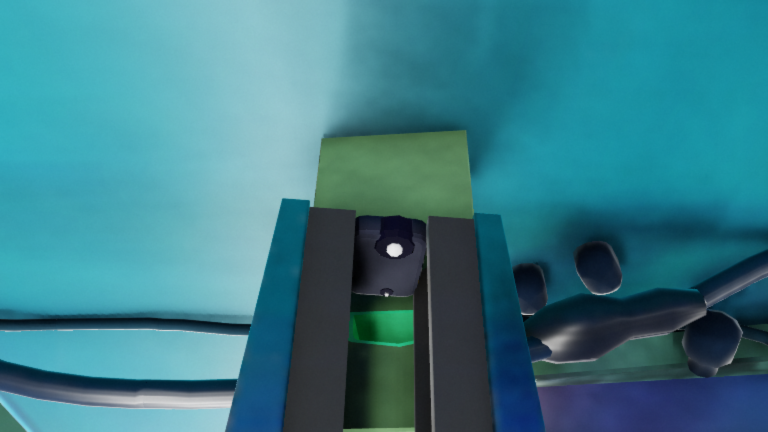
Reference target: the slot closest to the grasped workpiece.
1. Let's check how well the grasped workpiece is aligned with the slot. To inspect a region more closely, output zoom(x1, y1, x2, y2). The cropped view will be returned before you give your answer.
zoom(290, 210, 480, 400)
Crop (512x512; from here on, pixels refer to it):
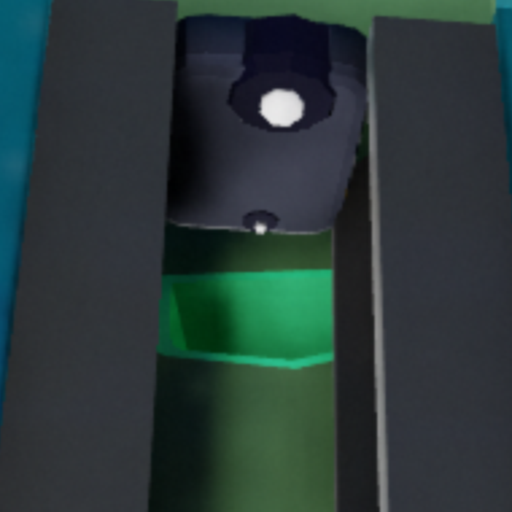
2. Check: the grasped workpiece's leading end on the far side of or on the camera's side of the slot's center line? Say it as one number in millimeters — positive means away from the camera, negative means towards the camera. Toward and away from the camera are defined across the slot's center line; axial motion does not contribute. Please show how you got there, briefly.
Leading end at (244, 212), slot at (275, 319)
Gap along the axis ≈ 5.4 mm
Pushed straight in, it lands at (251, 256)
Its miss has a component of 65.4 px away from the camera
Scale that way ≈ 12.16 px/mm
Offset = 65.4 / 12.16 = 5.4 mm
So: 5.4
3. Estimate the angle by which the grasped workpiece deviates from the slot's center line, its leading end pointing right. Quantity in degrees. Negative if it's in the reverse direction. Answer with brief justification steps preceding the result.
Leading end at (244, 212)
10 mm back along its center line: (258, 127)
If it were straight, that would be at (229, 124)
The difference has a component of 28.6 px right
At about 15.54 px/mm, that's 28.6 / 15.54 = 1.8 mm
Its rear end leans asin(1.8 / 10) = 10° that way, so its leading end points left
So: -10
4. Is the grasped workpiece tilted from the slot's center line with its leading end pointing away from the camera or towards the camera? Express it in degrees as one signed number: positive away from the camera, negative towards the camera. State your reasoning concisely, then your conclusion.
Leading end at (244, 212)
10 mm back along its center line: (258, 127)
If it were straight, that would be at (229, 124)
The difference has a component of 6.5 px towards the camera
At about 12.27 px/mm, that's 6.5 / 12.27 = 0.5 mm
Its rear end leans asin(0.5 / 10) = 3° that way, so its leading end points away from the camera
So: 3
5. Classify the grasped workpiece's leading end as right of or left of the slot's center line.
left
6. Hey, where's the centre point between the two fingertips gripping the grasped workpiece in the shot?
(259, 131)
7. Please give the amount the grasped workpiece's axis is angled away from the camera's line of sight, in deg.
34
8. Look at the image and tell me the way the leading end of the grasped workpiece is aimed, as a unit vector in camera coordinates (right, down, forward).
[-0.10, 0.63, 0.77]
